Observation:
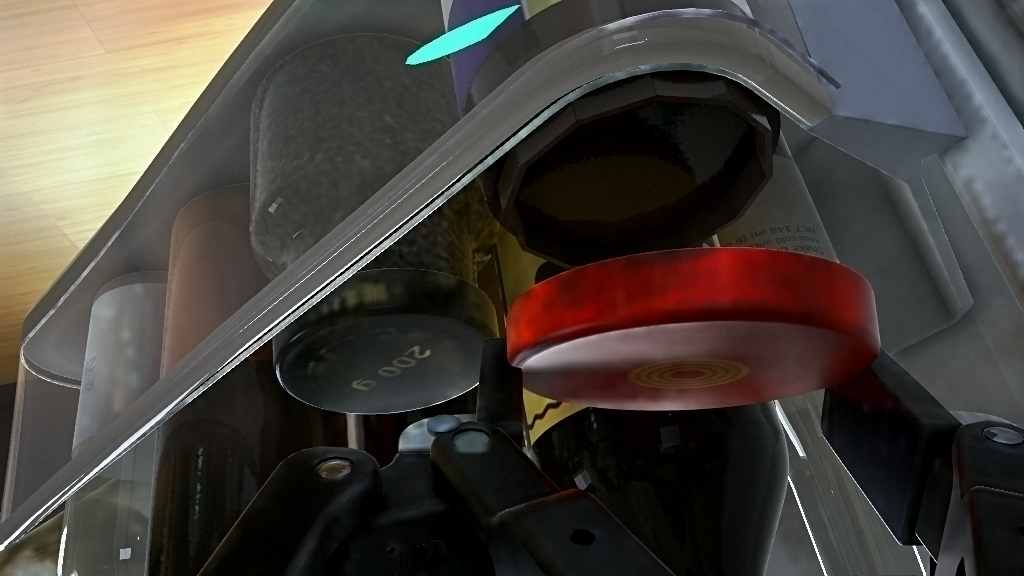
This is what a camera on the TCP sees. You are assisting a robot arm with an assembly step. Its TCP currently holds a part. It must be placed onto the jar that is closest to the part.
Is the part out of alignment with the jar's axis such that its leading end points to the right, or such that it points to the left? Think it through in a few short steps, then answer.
Leading end at (682, 315)
10 mm back along its center line: (687, 369)
If it were straight, that would be at (698, 364)
The difference has a component of 11.8 px to the left
At about 5.77 px/mm, that's 11.8 / 5.77 = 2.0 mm
Its tail end leans asin(2.0 / 10) = 12° that way, so its leading end points to the right
=> right
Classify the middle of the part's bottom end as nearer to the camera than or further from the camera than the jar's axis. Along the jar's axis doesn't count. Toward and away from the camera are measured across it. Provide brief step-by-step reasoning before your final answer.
Leading end at (682, 315), jar at (639, 195)
Gap along the axis ≈ 33.0 mm
Pushed straight on, it lands at (639, 174)
Its miss has a component of 20.6 px nearer to the camera
Scale that way ≈ 2.82 px/mm
Offset = 20.6 / 2.82 = 7.3 mm
=> nearer
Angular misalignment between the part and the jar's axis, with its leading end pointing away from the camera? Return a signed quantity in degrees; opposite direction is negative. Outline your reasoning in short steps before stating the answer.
If it were straight, the part would be seen about 64° from end-on
It's seen about 72° from end-on
Its tail end leans 72 - 64 = 8° further from the camera, so its leading end points nearer to the camera
=> -8
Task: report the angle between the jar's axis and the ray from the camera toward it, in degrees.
55°
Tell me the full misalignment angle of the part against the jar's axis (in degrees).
14°
